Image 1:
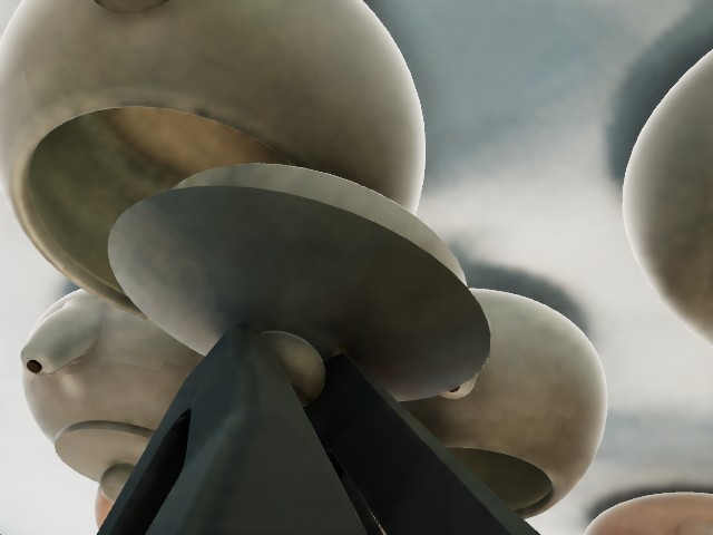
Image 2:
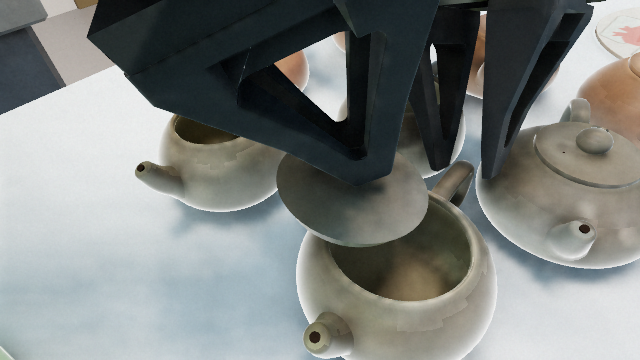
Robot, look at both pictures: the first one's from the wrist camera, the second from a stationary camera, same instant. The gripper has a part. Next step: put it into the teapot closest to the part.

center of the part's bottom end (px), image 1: [310, 273]
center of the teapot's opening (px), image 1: [183, 238]
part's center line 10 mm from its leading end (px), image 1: [292, 327]
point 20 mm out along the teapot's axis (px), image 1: [143, 332]
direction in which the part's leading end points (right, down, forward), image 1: [0.22, -0.81, 0.55]
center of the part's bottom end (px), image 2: [349, 196]
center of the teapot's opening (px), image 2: [398, 236]
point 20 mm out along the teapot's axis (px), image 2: [403, 201]
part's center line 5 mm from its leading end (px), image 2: [351, 187]
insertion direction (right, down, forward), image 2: [0.05, 0.71, 0.70]
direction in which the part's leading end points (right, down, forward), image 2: [-0.12, 0.72, 0.69]
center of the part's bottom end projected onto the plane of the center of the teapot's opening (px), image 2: [349, 207]
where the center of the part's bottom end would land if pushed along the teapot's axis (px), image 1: [317, 242]
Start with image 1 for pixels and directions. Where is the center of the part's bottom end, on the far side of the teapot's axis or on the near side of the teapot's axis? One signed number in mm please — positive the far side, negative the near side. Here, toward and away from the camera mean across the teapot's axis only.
-9.3
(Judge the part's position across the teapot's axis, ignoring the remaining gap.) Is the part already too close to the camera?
Yes
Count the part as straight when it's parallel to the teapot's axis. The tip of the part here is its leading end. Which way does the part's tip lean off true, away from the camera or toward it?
Toward
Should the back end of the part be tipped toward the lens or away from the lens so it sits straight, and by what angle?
Toward the lens, 9°
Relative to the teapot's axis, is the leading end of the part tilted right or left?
right
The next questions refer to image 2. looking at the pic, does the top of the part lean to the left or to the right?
right
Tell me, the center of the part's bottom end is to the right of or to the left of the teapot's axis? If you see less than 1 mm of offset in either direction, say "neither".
left
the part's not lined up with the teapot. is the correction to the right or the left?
to the right
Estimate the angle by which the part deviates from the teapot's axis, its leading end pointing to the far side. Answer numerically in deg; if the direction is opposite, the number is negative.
-3
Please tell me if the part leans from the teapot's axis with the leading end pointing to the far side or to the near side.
near side
